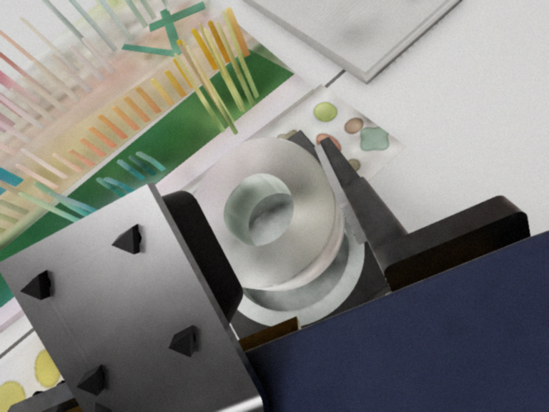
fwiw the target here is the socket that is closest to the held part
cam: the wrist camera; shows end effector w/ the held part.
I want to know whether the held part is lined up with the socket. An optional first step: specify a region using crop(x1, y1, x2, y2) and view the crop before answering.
crop(150, 150, 390, 390)
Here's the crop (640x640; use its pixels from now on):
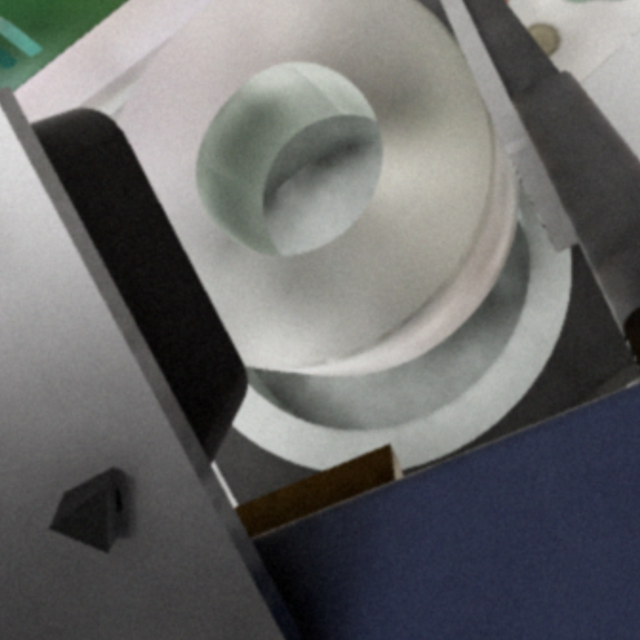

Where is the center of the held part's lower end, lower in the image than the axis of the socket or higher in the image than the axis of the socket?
Higher

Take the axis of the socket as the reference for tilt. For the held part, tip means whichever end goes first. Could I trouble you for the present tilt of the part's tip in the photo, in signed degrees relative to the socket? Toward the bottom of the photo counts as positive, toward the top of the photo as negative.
-6°

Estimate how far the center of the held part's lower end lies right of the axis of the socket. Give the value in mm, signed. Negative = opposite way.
0

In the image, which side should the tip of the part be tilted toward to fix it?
Left

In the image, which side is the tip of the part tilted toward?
Right

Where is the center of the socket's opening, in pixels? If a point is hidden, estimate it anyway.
[361, 260]

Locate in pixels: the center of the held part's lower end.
[341, 195]

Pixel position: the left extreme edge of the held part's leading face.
[182, 212]

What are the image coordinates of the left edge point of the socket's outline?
[206, 270]

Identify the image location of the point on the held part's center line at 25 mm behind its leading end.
[295, 163]

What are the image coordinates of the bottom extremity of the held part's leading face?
[348, 377]

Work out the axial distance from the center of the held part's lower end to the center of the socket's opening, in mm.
20 mm

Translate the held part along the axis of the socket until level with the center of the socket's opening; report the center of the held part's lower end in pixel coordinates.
[363, 226]
